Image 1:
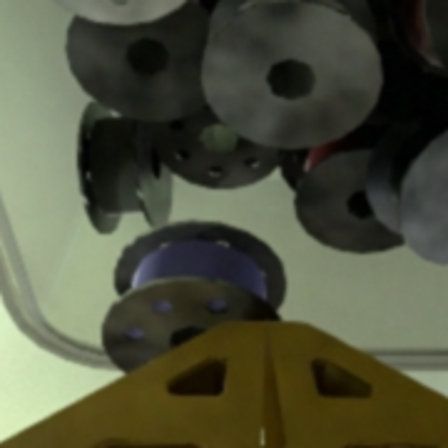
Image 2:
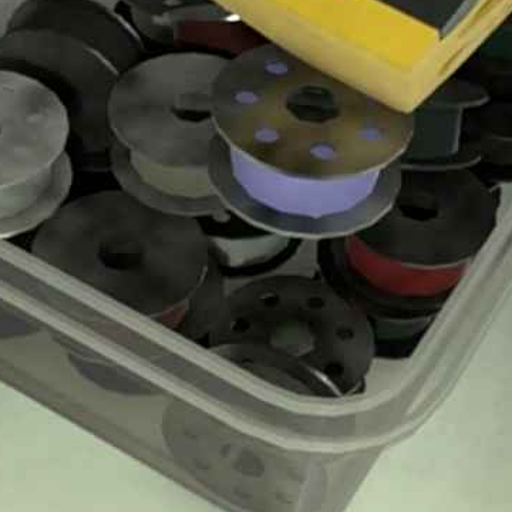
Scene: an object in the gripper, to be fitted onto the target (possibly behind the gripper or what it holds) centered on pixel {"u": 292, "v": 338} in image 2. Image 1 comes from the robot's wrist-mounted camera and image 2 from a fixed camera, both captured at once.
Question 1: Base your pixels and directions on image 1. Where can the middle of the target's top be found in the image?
[219, 139]
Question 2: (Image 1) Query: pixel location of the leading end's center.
[200, 281]
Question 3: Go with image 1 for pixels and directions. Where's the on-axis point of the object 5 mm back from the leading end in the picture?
[197, 315]
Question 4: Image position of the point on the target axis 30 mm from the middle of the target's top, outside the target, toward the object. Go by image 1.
[200, 295]
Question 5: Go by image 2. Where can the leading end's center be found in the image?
[304, 166]
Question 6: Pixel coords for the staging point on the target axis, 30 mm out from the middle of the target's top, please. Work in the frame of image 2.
[318, 167]
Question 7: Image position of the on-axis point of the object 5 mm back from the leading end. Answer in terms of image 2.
[309, 132]
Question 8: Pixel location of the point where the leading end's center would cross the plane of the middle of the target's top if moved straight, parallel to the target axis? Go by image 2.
[281, 332]
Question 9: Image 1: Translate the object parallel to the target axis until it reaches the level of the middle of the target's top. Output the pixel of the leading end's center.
[218, 130]
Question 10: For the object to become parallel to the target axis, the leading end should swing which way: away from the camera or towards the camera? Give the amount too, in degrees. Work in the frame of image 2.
1° away
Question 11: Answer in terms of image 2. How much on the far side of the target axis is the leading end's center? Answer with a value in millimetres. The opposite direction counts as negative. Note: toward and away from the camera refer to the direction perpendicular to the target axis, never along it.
0.7
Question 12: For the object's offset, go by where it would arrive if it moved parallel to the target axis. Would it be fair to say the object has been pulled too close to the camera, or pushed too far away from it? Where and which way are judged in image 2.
pushed
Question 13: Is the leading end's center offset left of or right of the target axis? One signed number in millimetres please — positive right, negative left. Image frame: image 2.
-1.5
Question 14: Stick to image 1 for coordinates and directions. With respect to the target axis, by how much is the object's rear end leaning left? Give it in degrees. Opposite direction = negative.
-1
